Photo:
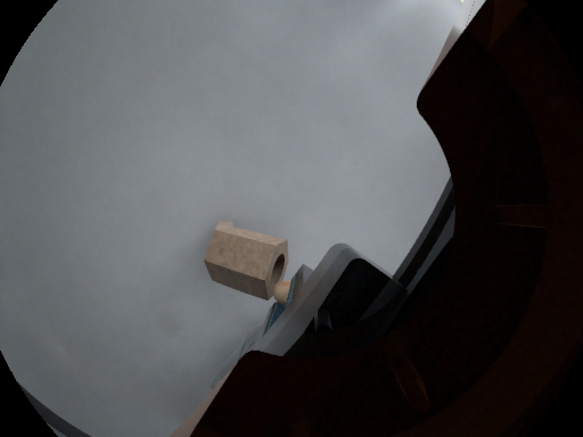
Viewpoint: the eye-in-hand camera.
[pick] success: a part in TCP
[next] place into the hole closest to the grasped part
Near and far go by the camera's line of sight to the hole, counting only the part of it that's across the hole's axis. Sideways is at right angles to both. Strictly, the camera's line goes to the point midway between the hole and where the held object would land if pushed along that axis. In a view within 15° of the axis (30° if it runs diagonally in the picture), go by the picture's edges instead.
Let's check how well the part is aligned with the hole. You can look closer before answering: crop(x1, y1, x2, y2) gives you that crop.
crop(200, 220, 340, 360)
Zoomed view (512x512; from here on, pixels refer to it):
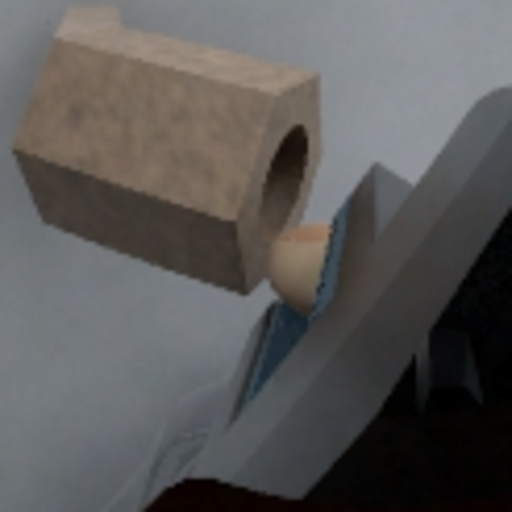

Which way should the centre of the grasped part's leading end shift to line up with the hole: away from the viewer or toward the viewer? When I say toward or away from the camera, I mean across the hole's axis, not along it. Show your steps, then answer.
Leading end at (269, 254), hole at (284, 182)
Gap along the axis ≈ 3.0 mm
Pushed straight in, it lands at (248, 247)
Its miss has a component of 16.4 px toward the viewer
Scale that way ≈ 2.25 px/mm
Offset = 16.4 / 2.25 = 7.3 mm
Answer: away
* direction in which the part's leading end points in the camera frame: [-0.93, -0.18, 0.33]
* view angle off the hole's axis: 73°
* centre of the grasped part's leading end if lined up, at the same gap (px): (304, 187)
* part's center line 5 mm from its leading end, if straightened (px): (304, 264)
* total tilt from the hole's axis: 2°
